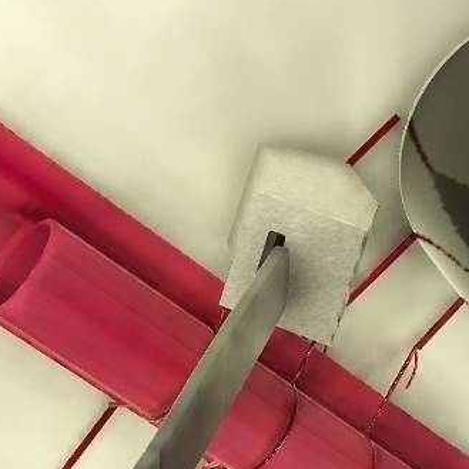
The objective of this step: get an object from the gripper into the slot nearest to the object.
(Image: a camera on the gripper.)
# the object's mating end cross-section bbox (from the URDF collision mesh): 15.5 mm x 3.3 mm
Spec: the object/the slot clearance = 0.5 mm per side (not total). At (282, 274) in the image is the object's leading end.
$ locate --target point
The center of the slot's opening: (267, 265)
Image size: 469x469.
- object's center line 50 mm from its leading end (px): (239, 348)
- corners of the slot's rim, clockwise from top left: (269, 229), (286, 235), (265, 301), (248, 295)
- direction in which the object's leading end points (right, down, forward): [0.20, -0.06, 0.98]
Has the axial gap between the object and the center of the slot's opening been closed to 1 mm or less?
yes
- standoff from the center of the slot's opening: 0.5 mm
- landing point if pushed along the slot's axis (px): (282, 273)
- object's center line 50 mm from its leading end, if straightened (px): (235, 348)
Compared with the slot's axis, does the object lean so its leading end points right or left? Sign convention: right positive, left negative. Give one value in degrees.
-0.7
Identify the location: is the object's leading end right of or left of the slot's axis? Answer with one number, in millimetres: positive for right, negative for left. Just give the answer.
3.5
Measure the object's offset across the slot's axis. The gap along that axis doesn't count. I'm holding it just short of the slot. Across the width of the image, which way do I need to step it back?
To the left.
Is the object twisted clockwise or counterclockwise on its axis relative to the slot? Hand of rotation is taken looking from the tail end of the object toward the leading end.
counterclockwise
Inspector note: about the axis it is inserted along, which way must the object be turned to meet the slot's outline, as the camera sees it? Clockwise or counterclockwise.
clockwise
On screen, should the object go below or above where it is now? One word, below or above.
above
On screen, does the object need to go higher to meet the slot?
Yes
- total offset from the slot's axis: 3.9 mm
